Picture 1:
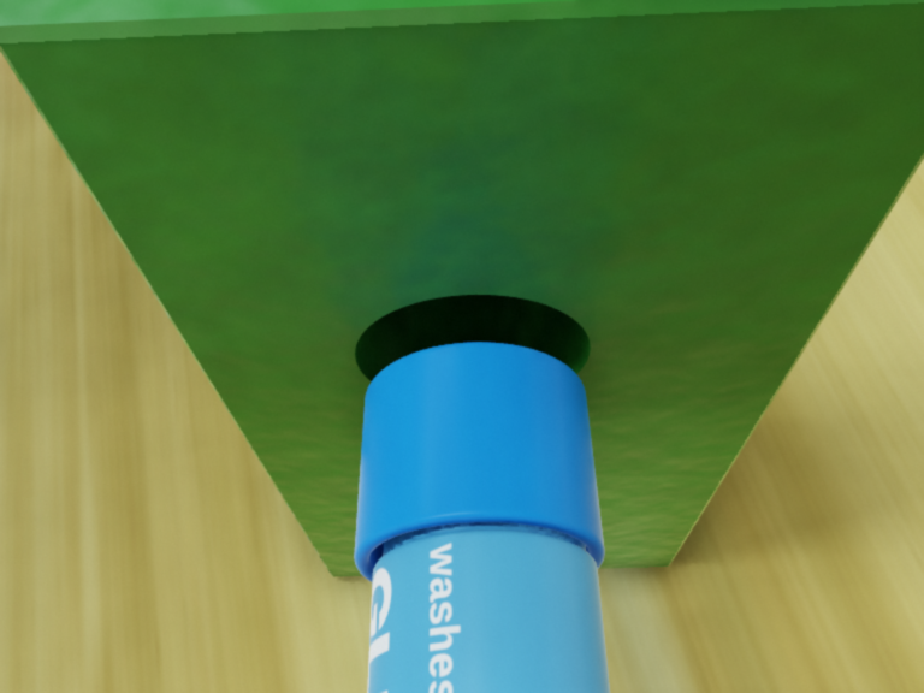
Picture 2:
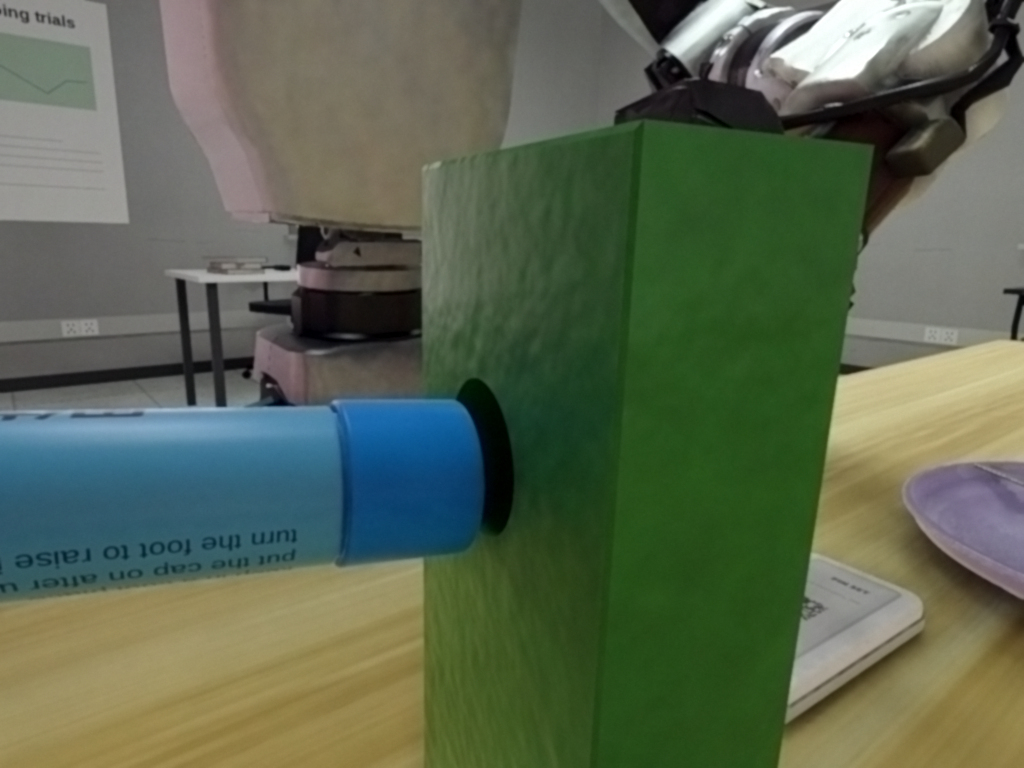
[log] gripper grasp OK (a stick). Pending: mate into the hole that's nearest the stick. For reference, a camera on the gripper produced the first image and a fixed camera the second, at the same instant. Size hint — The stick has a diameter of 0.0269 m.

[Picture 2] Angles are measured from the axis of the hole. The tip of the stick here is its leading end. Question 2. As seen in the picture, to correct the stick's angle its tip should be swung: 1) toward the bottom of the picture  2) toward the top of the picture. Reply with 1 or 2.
2
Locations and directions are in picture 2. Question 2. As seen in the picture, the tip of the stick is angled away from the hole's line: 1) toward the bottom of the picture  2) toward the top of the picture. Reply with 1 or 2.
1
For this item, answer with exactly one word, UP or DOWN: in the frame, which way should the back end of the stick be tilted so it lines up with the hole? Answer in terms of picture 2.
DOWN
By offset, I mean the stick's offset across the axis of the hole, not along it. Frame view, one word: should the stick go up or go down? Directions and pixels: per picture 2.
up
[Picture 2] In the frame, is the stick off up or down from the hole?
down
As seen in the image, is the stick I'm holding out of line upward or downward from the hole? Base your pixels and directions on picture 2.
downward
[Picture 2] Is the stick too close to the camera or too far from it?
Too far
